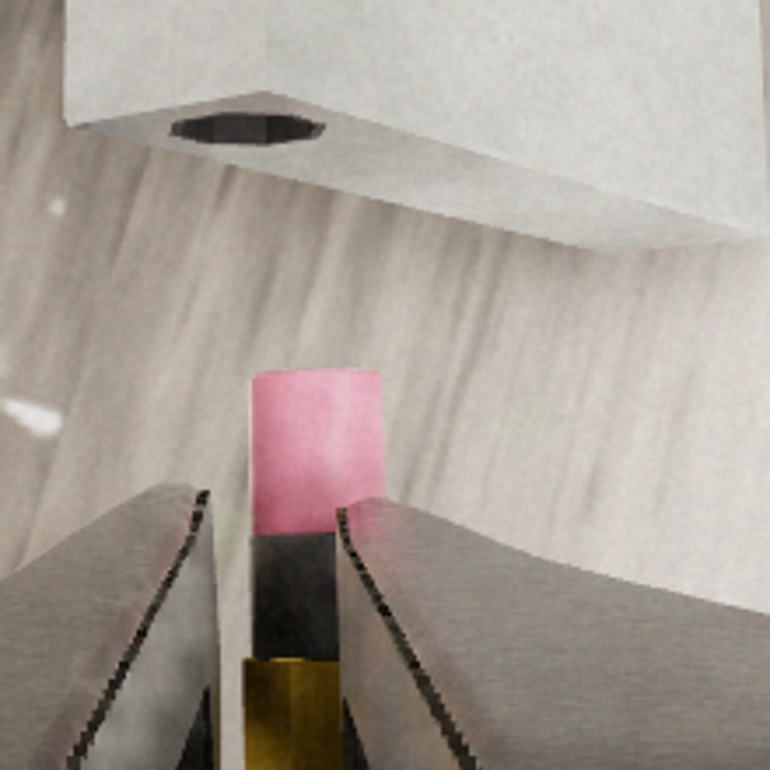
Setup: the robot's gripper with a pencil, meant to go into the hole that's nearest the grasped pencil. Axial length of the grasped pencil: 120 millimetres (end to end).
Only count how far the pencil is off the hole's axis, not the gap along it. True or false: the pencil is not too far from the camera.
True
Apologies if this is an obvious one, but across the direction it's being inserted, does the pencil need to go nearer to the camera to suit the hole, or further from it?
further
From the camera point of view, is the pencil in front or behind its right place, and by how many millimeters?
In front, 8.1 mm
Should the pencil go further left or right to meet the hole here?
left
